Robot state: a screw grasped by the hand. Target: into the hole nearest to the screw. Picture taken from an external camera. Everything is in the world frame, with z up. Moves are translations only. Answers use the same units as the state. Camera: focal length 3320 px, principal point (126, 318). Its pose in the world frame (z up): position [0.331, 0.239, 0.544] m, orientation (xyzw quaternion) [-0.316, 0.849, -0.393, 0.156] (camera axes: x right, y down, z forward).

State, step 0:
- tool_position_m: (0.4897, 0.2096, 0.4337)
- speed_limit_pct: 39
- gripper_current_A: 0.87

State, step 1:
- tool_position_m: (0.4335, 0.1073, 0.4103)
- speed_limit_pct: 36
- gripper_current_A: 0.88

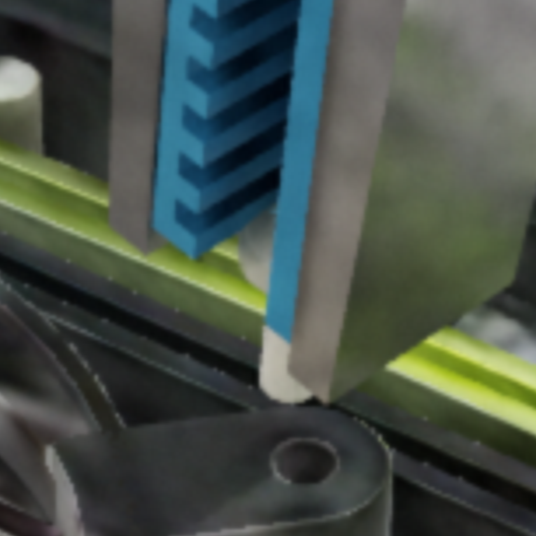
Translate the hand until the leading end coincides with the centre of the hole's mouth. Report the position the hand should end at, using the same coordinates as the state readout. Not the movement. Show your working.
Now at (0.4335, 0.1073, 0.4103)
Move by (-0.0016, 0.0002, -0.0058)
x: 0.4335 - 0.0016 = 0.4319
y: 0.1073 + 0.0002 = 0.1075
z: 0.4103 - 0.0058 = 0.4045
So: (0.4319, 0.1075, 0.4045)

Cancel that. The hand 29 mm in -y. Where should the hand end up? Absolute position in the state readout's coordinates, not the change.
(0.4335, 0.0783, 0.4103)
